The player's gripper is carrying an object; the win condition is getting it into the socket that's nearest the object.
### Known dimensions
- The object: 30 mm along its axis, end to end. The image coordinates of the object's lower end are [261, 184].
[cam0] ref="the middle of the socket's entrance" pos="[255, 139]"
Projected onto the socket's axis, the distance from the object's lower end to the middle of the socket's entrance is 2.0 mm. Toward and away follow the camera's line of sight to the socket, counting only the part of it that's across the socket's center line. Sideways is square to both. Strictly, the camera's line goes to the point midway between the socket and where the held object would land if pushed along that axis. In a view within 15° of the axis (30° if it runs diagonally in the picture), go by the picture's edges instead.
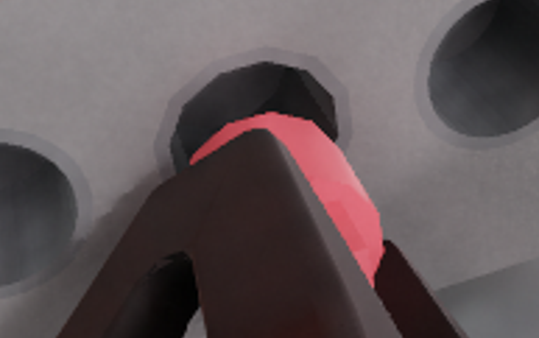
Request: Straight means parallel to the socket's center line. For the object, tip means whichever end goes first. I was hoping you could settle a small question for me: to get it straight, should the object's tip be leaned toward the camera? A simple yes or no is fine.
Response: Yes

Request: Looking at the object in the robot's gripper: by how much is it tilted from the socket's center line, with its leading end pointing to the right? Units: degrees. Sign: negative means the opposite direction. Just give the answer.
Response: 1

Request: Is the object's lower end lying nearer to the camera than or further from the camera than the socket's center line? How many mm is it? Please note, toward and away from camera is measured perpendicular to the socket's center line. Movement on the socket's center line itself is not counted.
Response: Further, 3.9 mm

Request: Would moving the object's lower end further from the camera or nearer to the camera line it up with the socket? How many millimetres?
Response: Nearer, 3.9 mm
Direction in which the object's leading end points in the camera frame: [-0.21, -0.43, 0.88]
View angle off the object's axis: 33°
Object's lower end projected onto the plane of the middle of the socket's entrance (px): [256, 173]
